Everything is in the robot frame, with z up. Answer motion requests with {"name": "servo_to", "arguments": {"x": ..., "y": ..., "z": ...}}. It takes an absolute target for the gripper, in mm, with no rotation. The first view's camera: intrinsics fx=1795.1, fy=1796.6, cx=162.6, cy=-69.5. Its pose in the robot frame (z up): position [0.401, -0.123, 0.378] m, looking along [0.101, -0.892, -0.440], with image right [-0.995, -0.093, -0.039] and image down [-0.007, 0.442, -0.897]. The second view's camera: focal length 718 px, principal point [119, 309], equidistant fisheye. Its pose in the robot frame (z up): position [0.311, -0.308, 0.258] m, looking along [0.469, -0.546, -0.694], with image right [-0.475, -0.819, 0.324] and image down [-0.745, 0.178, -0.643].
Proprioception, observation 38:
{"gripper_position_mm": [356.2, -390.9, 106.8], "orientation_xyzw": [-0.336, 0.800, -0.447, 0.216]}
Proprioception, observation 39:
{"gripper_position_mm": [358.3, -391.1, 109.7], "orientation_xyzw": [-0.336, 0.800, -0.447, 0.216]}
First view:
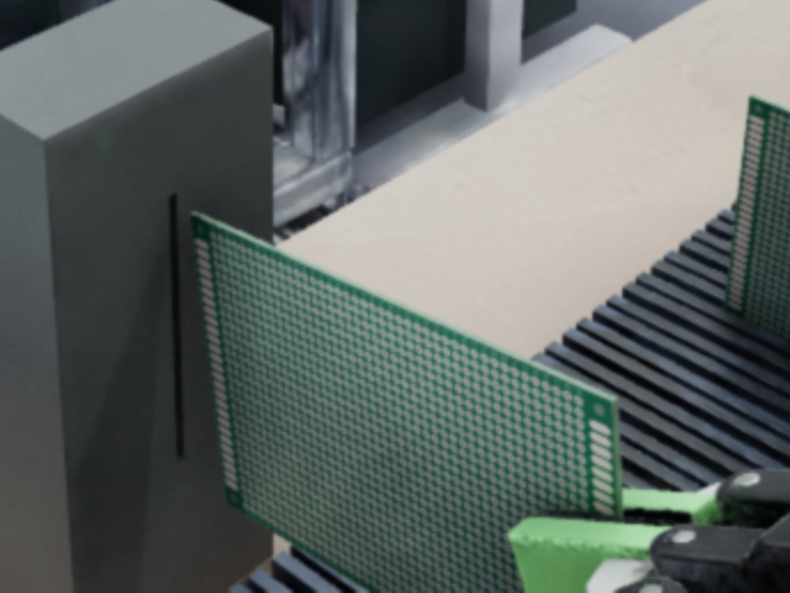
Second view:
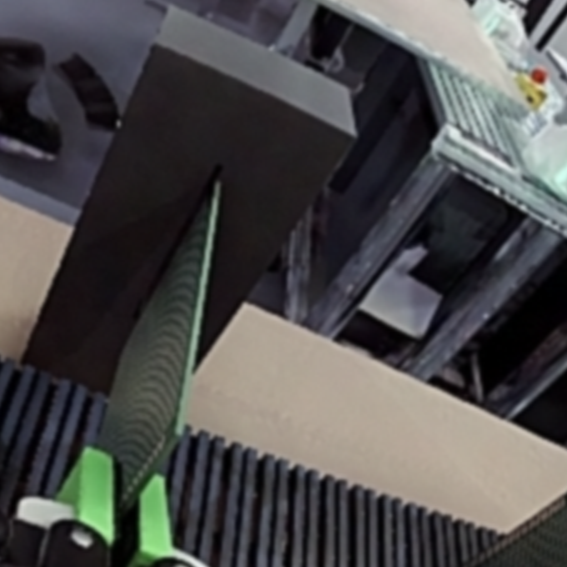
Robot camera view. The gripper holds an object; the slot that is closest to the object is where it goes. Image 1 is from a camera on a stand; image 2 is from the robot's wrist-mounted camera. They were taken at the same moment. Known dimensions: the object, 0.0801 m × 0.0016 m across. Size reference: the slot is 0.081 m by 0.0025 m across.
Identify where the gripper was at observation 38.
[356.2, -390.9, 106.8]
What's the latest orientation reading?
[-0.336, 0.800, -0.447, 0.216]
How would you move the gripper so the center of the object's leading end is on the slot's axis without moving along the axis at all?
{"name": "servo_to", "arguments": {"x": 358.5, "y": -390.9, "z": 111.6}}
